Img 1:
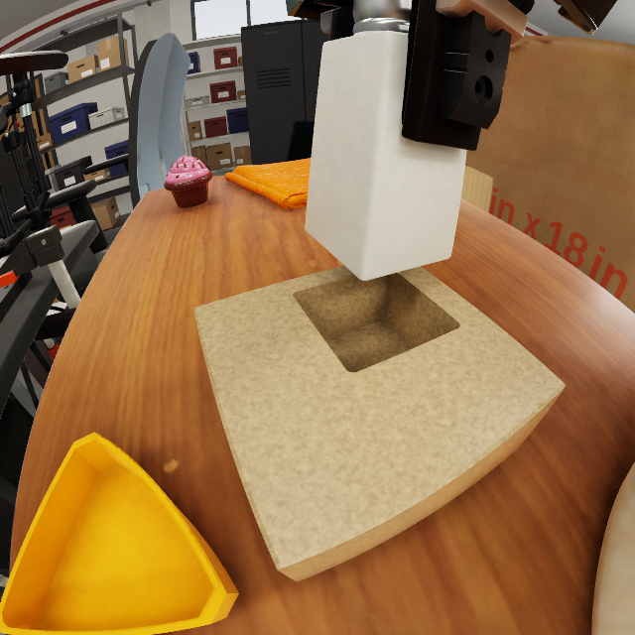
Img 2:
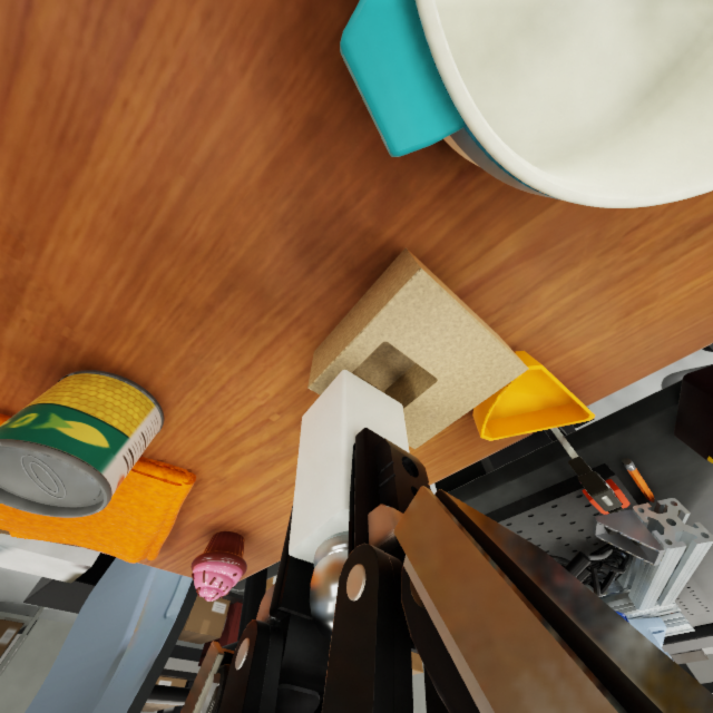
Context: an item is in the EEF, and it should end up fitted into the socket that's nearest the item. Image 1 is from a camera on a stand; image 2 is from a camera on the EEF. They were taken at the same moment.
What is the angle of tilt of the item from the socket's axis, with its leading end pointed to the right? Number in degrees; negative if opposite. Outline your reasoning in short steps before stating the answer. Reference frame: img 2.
Leading end at [352, 410]
20 mm back along its center line: [352, 442]
If it were straight, that would be at [352, 444]
The difference has a component of 0.1 px to the right
At about 2.38 px/mm, that's 0.1 / 2.38 = 0.0 mm
Its back end leans asin(0.0 / 20) = 0° that way
Answer: 0

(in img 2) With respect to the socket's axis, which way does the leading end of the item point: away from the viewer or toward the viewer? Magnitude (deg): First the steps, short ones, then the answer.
Leading end at [352, 410]
20 mm back along its center line: [352, 442]
If it were straight, that would be at [352, 444]
The difference has a component of 2.1 px toward the viewer
At about 1.58 px/mm, that's 2.1 / 1.58 = 1.3 mm
Its back end leans asin(1.3 / 20) = 4° that way, so its leading end points away from the viewer
Answer: away, 4°

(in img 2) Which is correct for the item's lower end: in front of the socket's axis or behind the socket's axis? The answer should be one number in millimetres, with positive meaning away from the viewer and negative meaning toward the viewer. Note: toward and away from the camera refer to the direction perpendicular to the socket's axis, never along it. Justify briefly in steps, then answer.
Img 2: leading end at [352, 410], socket at [386, 384]
Img 1: leading end at [376, 243], socket at [374, 308]
Let g be the gap along the axis, d the offset away from img 2's camera, and s the offset to the right in img 2
s ≈ -18.4 mm
In img 2 it looks 9.2 mm out along the axis: 0.65 g + 0.76 d + 0.08 s = 9.2
In img 1 it looks -1.0 mm across the axis (right is positive): -0.99 d - 0.14 s = -1.0
Solving: g = 12.2 mm, d = 3.6 mm
Answer: 3.6

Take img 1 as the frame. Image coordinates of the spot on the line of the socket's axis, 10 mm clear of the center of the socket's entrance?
[376, 279]

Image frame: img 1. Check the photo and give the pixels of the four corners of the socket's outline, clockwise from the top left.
[291, 293], [389, 266], [462, 326], [349, 374]

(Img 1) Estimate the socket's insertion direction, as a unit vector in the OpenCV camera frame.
[0.04, 0.78, 0.63]

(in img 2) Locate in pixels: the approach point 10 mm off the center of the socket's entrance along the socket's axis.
[389, 398]

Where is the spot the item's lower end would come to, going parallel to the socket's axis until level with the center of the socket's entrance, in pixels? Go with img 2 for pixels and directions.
[351, 393]

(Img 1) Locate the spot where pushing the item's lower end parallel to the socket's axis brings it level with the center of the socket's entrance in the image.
[374, 275]
